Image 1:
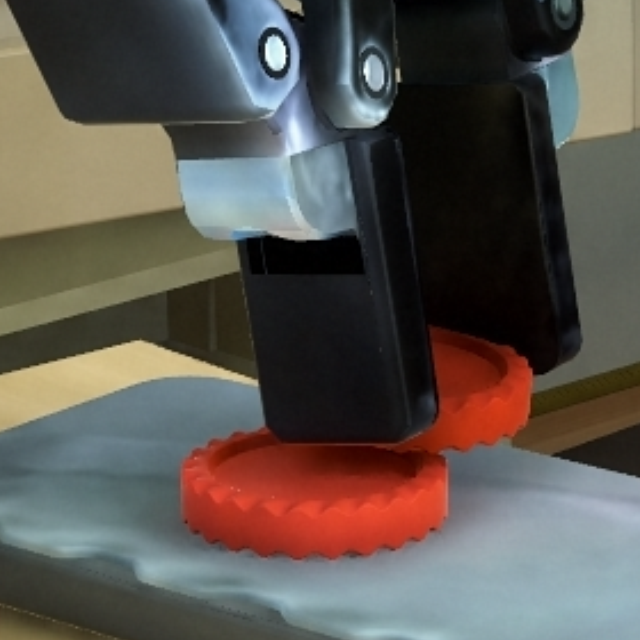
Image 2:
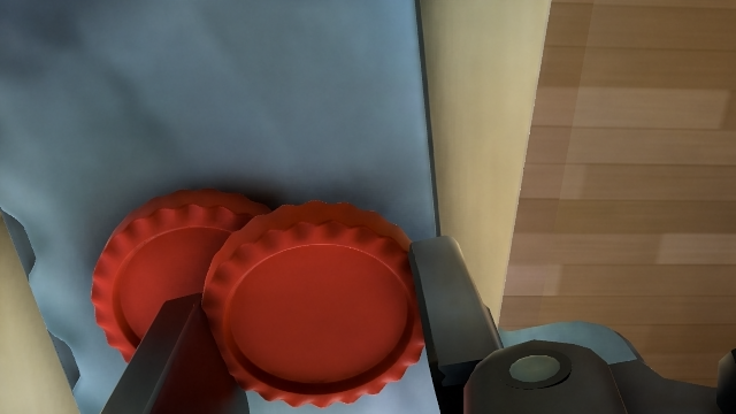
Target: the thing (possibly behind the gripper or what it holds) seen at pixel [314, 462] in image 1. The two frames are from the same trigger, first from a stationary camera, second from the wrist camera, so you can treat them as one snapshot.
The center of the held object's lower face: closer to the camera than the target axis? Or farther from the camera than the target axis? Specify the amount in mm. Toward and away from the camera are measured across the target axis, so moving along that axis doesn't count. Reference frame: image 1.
13.4 mm farther
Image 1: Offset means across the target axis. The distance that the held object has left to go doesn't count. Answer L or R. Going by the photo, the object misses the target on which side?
R
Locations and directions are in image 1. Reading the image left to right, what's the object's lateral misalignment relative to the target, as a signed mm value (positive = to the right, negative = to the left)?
+10.3 mm
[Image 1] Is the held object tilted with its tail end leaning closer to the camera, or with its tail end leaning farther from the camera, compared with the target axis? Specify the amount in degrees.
2 degrees closer
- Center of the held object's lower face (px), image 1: (399, 409)
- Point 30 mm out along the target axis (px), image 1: (311, 220)
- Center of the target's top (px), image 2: (203, 305)
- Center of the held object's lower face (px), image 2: (318, 295)
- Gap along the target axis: 2.3 mm
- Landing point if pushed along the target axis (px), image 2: (318, 287)
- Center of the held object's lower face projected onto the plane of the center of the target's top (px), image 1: (399, 426)
